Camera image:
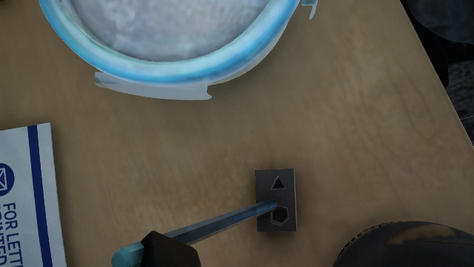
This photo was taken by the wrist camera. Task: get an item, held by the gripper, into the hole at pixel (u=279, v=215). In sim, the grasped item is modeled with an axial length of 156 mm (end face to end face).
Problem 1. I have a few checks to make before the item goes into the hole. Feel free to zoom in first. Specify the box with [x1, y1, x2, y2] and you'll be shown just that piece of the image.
[210, 150, 310, 250]
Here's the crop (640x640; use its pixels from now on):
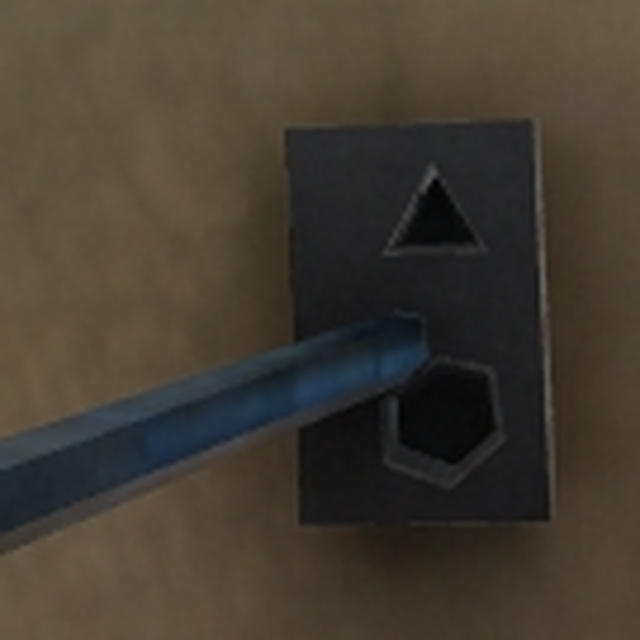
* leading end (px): (399, 346)
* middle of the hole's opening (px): (442, 422)
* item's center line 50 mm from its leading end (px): (217, 415)
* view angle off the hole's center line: 7°
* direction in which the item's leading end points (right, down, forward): [0.37, 0.04, 0.93]

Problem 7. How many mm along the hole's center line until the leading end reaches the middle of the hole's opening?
Unclear from nearly end-on: about 0 to 14 mm. A look from the side would help.
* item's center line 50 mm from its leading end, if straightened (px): (357, 395)
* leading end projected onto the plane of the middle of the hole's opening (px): (400, 346)

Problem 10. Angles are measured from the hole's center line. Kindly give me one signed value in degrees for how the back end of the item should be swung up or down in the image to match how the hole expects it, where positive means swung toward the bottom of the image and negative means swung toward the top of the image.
-2°

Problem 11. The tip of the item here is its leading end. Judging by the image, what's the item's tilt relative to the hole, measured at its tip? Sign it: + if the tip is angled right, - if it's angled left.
13°

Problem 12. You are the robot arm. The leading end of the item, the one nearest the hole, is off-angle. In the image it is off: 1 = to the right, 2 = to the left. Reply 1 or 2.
1

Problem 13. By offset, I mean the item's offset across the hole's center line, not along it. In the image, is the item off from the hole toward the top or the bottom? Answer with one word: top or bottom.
top

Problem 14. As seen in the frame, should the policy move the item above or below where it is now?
Below
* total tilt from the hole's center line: 13°
